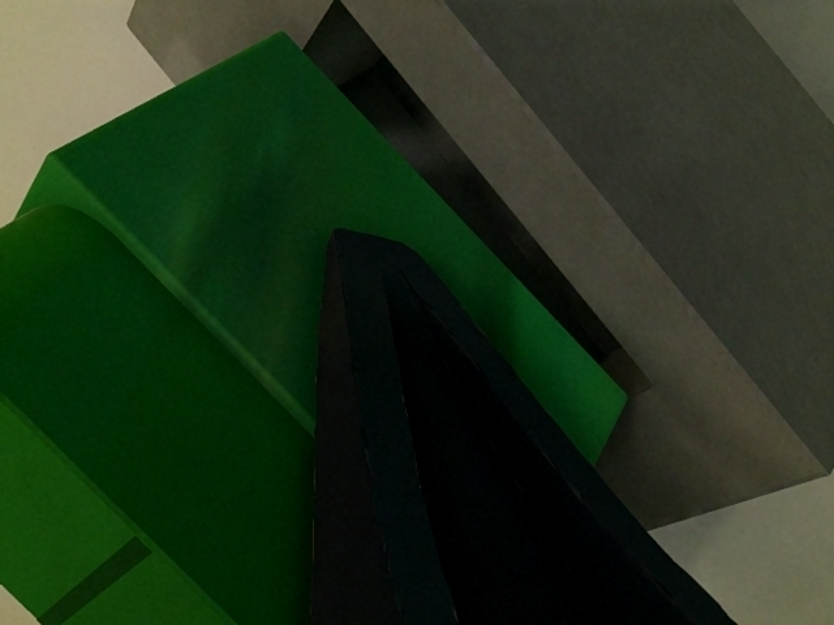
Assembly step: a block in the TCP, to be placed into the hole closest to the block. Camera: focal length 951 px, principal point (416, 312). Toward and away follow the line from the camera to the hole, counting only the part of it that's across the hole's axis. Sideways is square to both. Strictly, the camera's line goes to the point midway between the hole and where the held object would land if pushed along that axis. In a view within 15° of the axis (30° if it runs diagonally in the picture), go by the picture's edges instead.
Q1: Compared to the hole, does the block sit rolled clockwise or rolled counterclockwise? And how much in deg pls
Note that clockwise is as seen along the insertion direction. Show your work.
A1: Across its leading end, its midline runs from (226, 106) to (549, 443)
Matched to the hole, that would run from (226, 107) to (550, 443)
So it's rolled about 0°
So: 0 degrees

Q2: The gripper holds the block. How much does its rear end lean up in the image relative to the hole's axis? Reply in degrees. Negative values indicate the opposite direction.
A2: -6

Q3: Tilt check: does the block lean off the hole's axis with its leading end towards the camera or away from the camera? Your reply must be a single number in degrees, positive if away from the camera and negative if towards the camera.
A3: 10

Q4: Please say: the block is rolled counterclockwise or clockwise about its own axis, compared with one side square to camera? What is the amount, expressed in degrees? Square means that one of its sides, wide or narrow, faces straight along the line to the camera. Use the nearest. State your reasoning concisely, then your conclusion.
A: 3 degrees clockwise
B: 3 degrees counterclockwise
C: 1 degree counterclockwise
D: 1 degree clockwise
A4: Across its leading end, its midline runs from (226, 106) to (549, 443)
Square to the camera, that would run from (221, 113) to (556, 439)
So it's rolled about 3° clockwise
So: A

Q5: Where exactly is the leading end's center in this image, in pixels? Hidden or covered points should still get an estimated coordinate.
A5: (391, 278)

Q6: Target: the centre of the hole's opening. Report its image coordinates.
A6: (433, 247)

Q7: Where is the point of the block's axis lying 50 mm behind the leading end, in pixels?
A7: (140, 535)

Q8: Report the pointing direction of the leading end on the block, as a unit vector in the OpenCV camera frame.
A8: [0.45, -0.51, 0.73]

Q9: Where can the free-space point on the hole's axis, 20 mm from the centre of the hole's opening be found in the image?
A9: (337, 320)

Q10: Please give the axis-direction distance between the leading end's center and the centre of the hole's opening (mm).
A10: 8.9 mm

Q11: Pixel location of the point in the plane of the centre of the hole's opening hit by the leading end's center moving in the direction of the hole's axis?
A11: (431, 247)

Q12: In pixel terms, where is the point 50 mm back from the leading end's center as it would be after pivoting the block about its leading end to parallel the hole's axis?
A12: (78, 514)
